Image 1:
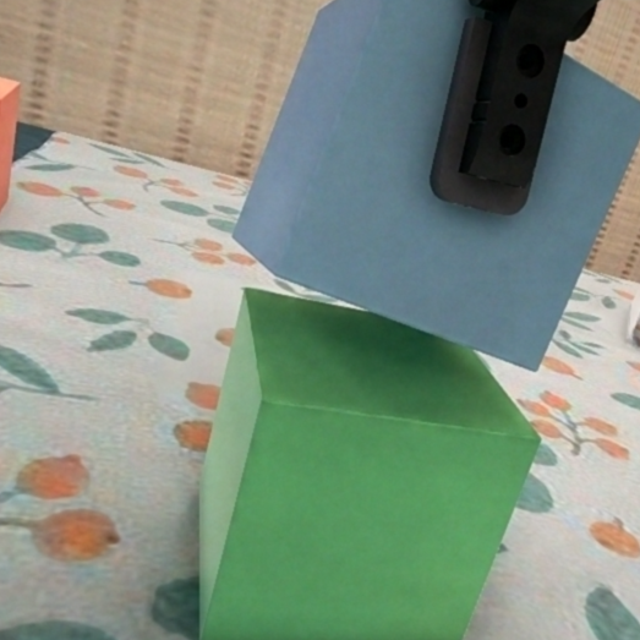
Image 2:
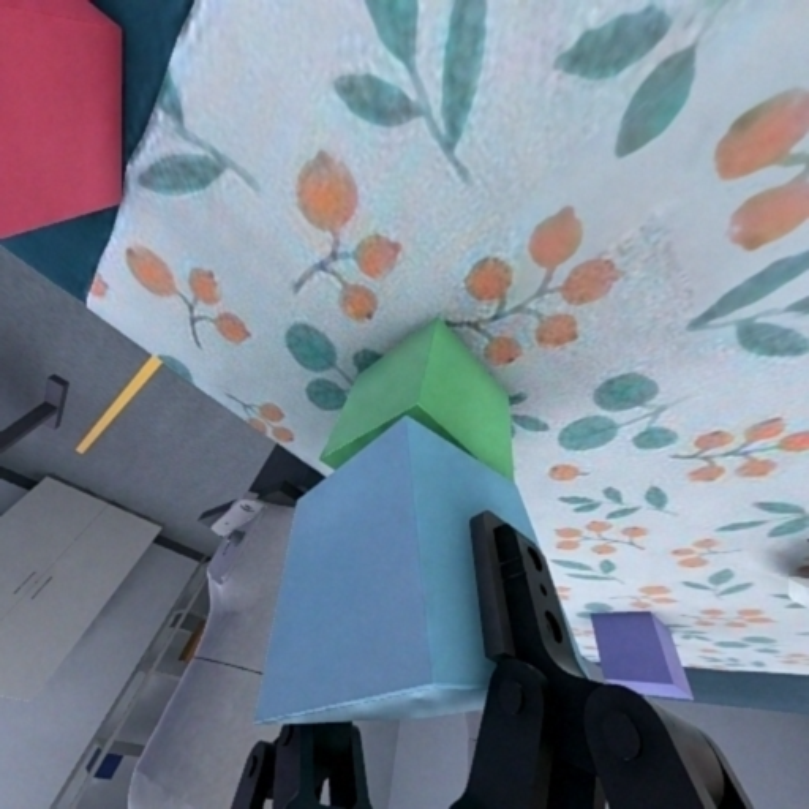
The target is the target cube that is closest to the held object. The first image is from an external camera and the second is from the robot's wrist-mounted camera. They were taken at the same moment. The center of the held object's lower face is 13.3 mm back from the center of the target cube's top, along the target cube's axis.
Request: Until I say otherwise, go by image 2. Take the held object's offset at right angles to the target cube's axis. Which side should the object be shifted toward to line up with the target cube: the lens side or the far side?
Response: the far side

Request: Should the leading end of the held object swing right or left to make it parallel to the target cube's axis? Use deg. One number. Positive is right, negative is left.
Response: 14

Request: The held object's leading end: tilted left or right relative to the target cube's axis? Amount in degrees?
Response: 14° left

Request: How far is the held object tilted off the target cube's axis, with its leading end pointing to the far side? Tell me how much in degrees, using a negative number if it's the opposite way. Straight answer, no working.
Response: 2

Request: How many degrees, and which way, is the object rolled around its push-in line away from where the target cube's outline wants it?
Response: 2° counterclockwise.

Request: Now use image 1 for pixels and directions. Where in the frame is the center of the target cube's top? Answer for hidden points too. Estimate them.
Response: (380, 355)

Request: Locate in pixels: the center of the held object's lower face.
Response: (371, 300)

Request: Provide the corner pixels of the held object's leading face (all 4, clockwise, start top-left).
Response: (230, 237), (432, 314), (537, 373), (273, 276)

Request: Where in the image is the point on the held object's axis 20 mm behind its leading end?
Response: (399, 231)

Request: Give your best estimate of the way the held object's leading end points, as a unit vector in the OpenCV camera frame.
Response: [-0.38, 0.92, 0.09]

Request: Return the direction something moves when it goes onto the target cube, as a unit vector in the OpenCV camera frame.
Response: [-0.30, 0.90, 0.32]

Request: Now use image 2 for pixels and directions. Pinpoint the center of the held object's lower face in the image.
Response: (408, 492)

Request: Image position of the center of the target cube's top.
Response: (413, 476)

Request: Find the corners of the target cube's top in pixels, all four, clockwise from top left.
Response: (316, 460), (417, 403), (517, 493), (410, 522)

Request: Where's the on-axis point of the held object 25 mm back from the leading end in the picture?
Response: (413, 549)

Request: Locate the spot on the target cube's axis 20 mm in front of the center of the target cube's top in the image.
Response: (406, 514)

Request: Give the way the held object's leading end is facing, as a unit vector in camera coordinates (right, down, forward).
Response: [-0.07, -0.68, 0.73]

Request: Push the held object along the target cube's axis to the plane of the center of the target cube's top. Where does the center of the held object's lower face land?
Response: (413, 467)

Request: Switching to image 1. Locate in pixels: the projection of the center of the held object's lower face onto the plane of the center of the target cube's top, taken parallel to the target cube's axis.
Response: (358, 344)

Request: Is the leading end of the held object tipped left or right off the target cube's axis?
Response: Left

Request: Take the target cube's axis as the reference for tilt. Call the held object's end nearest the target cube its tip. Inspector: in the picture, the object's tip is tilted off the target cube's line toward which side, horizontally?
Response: Left
